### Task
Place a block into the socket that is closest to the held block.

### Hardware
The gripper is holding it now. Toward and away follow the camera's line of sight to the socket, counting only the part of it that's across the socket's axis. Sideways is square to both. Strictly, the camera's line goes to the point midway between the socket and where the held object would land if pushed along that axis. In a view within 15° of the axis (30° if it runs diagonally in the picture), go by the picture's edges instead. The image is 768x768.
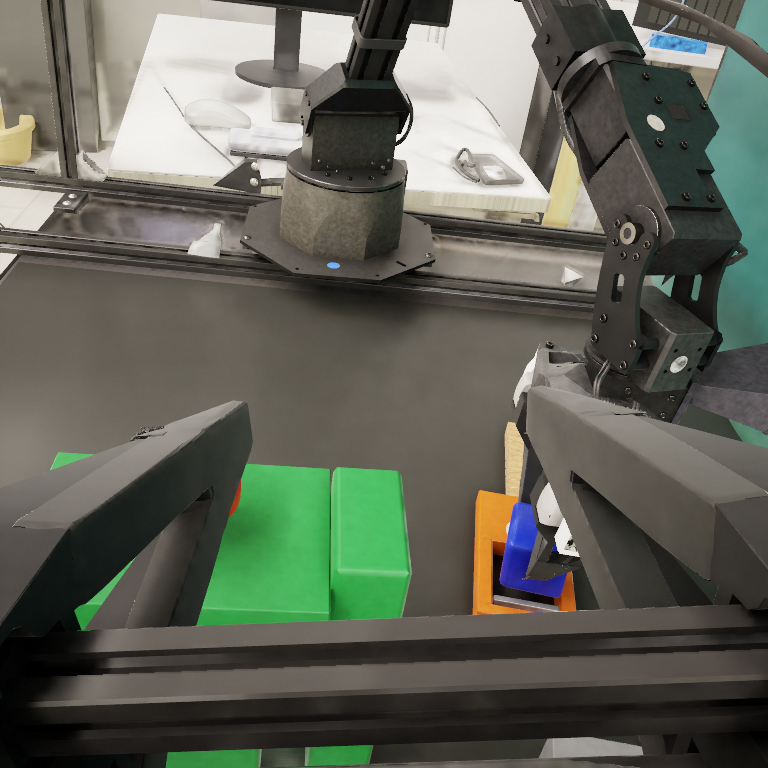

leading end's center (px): (532, 570)
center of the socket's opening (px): (525, 576)
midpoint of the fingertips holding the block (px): (531, 548)
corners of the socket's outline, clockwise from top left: (492, 539), (556, 551), (562, 616), (491, 604)
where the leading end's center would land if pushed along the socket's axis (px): (531, 574)
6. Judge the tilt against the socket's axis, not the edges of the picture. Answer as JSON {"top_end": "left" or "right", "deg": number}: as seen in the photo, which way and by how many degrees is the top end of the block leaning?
{"top_end": "left", "deg": 5}
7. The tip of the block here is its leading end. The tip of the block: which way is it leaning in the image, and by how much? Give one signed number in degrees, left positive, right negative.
-5°
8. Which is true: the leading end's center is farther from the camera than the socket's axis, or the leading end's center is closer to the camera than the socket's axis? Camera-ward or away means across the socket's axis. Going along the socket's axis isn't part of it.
farther
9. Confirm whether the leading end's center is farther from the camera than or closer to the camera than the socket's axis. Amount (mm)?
4 mm farther
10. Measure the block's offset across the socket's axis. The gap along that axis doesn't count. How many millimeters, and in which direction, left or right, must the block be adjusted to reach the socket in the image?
3 mm, left
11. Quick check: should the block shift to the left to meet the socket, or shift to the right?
It should shift to the left.
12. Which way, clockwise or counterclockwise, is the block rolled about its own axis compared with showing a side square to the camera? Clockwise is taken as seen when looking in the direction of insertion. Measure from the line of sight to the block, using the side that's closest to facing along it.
counterclockwise
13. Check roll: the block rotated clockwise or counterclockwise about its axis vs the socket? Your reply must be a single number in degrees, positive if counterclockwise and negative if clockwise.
-8
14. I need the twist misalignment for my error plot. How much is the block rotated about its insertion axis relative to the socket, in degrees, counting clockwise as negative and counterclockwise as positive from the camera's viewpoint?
-8°
